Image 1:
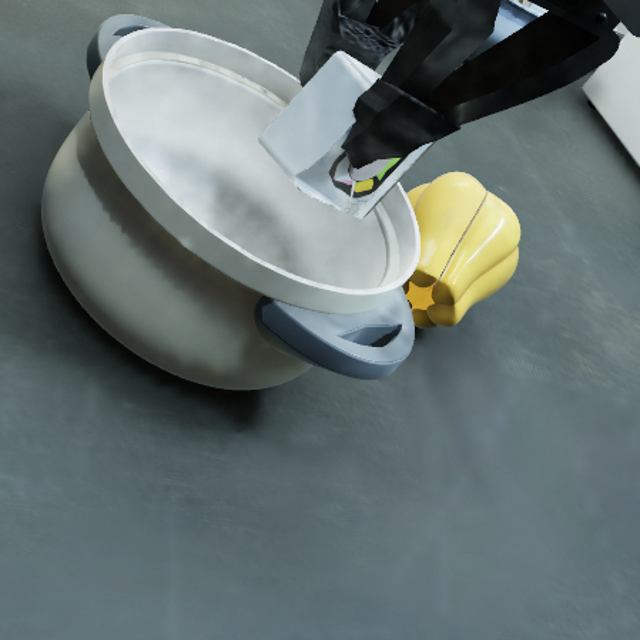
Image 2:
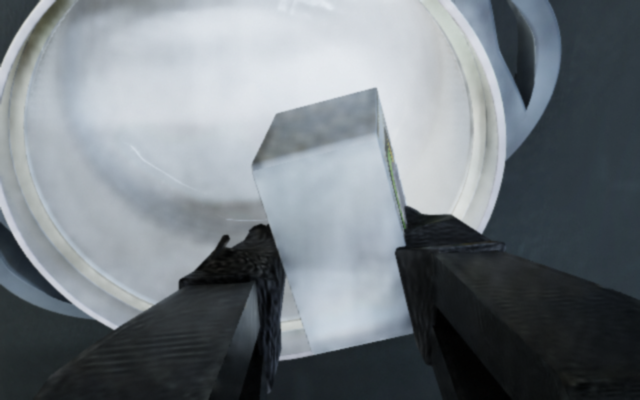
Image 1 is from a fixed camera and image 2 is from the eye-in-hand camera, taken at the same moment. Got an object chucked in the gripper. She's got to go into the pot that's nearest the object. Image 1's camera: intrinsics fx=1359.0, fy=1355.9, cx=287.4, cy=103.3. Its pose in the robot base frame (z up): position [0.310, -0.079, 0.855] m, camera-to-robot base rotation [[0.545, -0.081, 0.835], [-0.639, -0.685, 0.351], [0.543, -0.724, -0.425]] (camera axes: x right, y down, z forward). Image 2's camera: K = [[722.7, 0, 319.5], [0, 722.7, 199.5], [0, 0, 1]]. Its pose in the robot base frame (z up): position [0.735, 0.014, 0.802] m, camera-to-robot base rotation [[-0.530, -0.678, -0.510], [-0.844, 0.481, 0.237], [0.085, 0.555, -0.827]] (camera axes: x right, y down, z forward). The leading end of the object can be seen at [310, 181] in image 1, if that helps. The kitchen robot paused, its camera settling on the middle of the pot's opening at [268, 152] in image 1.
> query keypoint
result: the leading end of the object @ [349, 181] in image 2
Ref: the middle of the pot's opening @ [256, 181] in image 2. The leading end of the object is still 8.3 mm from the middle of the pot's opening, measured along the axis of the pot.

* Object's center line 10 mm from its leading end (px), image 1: [332, 157]
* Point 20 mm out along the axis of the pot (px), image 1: [302, 106]
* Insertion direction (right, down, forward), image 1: [-0.54, 0.72, 0.42]
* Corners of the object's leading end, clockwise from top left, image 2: [277, 111], [376, 85], [418, 247], [326, 267]
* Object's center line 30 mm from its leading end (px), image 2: [344, 237]
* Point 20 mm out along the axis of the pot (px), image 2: [257, 232]
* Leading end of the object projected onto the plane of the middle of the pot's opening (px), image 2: [345, 162]
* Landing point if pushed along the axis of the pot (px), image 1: [295, 200]

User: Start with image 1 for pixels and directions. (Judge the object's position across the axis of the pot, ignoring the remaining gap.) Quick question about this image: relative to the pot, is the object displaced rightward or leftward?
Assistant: It's displaced rightward.

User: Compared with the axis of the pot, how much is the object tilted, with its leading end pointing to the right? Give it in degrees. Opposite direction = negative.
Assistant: -5

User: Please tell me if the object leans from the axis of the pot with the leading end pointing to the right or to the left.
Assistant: Left

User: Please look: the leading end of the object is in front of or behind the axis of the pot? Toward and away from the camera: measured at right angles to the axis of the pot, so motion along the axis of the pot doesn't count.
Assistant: In front

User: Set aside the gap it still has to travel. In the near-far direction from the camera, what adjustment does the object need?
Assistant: Move it farther from the camera.

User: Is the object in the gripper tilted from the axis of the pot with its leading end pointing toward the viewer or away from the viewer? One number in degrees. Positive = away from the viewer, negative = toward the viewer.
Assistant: -15

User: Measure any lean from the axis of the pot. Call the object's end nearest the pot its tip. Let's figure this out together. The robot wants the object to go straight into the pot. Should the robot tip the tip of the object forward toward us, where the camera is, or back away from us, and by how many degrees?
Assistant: Back away from us, 15 degrees.

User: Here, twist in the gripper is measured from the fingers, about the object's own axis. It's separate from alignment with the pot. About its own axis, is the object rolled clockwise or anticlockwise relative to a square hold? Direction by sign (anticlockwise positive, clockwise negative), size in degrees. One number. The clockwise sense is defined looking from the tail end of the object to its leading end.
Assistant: 12
